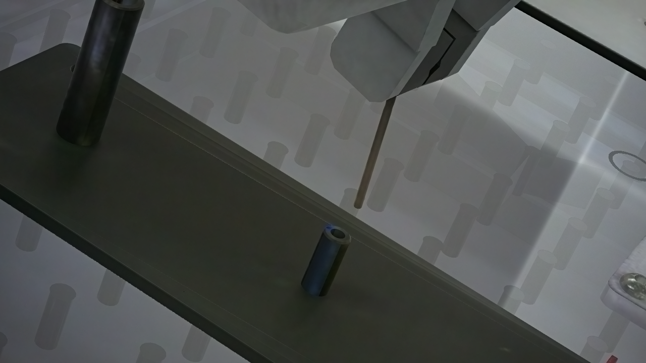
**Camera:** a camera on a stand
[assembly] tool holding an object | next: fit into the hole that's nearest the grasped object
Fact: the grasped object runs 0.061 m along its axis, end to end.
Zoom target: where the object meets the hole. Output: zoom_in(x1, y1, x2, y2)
zoom_in(270, 90, 480, 300)
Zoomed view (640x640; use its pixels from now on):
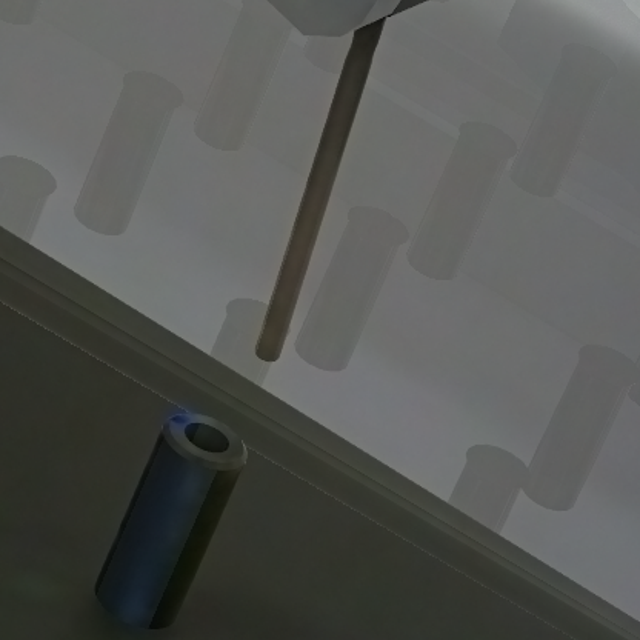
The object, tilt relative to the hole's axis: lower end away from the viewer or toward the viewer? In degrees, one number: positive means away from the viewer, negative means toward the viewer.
-2.9
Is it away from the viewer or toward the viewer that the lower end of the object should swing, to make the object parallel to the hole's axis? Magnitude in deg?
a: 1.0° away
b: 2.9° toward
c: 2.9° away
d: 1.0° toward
c
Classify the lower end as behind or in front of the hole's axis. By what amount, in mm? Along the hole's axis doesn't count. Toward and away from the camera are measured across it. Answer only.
3 mm behind
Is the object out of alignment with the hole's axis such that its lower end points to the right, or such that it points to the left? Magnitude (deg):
5.5° right
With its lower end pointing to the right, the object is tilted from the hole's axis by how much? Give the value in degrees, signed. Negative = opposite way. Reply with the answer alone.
+5.5
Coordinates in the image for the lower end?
[266, 355]
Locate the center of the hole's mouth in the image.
[206, 437]
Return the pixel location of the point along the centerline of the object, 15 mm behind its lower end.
[319, 187]
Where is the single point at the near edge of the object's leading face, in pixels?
[263, 361]
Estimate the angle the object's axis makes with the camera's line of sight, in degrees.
62.2
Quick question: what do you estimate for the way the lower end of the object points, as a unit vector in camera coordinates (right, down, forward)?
[-0.26, 0.85, 0.46]
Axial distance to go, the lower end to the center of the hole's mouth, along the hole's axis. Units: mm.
7 mm
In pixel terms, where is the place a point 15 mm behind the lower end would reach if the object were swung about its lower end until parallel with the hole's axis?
[335, 198]
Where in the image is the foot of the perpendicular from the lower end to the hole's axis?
[238, 364]
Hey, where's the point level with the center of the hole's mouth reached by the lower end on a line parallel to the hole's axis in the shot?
[234, 429]
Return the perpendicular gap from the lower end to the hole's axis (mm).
3
